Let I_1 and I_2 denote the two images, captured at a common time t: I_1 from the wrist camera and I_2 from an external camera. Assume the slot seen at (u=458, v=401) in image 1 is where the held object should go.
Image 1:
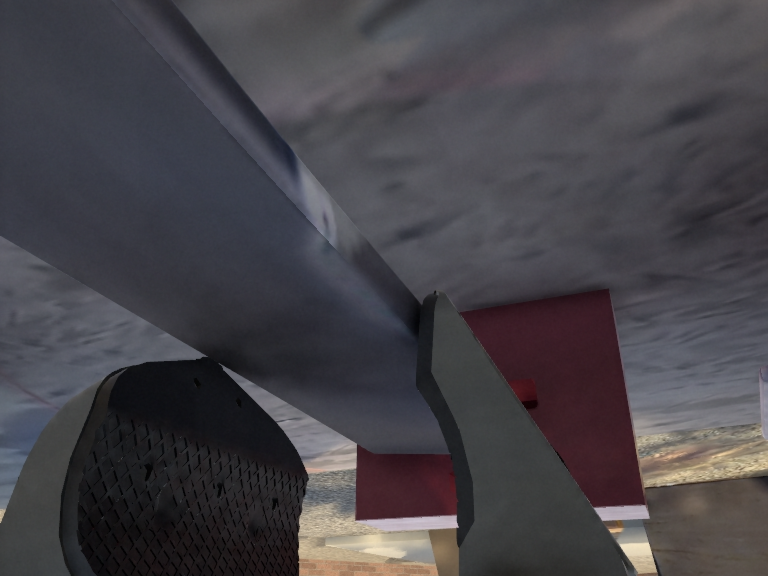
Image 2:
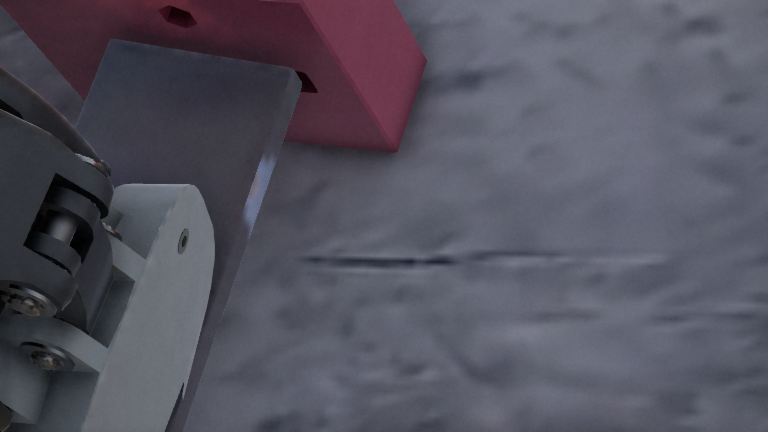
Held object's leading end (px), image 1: (446, 442)
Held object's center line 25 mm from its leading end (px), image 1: (415, 417)
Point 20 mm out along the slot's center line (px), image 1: (436, 379)
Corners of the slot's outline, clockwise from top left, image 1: (386, 395), (535, 377), (538, 407), (386, 423)
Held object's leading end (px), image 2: (206, 57)
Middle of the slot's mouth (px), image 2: (220, 74)
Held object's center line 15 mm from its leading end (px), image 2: (182, 121)
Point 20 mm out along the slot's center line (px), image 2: (189, 157)
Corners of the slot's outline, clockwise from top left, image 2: (123, 55), (305, 72), (319, 93), (140, 76)
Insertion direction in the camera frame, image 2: [0.28, -0.88, 0.39]
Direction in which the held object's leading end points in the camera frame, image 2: [0.29, -0.88, 0.37]
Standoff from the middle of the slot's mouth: 3.0 mm
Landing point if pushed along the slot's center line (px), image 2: (211, 44)
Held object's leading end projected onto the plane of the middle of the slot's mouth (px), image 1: (449, 444)
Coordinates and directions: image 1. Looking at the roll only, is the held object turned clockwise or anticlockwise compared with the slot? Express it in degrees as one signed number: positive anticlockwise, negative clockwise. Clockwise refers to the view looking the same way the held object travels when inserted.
-5
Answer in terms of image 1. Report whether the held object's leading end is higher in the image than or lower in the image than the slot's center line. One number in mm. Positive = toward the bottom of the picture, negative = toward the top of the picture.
11.8
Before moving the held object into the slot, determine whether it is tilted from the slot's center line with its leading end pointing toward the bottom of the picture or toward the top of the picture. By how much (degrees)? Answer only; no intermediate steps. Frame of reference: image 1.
0 degrees
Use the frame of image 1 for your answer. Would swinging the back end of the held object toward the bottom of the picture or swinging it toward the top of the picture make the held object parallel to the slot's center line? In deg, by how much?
0 degrees
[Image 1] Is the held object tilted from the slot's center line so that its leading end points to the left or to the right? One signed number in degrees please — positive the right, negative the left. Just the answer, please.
0
